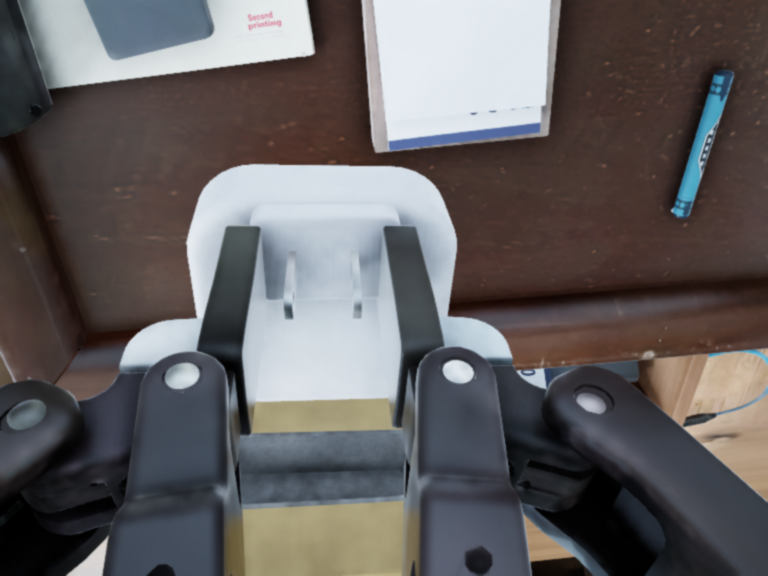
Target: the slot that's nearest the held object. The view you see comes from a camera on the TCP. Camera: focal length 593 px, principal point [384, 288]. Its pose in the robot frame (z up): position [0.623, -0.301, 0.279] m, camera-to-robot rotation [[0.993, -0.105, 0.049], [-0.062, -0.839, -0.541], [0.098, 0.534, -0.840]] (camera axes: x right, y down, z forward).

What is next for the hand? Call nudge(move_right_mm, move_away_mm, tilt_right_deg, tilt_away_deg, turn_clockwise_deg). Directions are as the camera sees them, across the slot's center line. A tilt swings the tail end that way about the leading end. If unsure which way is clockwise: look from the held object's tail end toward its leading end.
nudge(-3.7, 2.5, 0, 6, 0)
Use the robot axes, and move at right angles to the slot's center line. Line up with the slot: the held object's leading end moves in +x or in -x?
-x
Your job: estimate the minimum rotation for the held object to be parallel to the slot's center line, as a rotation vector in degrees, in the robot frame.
[-6, 1, 0]
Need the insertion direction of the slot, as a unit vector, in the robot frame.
[-0.12, -0.99, 0.00]
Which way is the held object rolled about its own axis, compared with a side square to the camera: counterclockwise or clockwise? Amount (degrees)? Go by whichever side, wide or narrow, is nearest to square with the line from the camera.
0.3° clockwise
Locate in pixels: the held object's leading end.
[323, 374]
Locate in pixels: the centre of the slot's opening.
[311, 466]
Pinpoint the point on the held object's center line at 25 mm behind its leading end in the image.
[323, 306]
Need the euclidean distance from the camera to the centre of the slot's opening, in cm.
19.7 cm
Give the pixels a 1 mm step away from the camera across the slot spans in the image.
2.5
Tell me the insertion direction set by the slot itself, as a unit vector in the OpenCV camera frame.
[-0.06, 0.85, 0.53]
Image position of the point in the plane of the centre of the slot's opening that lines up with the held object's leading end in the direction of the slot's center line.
[323, 472]
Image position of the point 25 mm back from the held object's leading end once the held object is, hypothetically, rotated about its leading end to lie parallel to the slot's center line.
[324, 299]
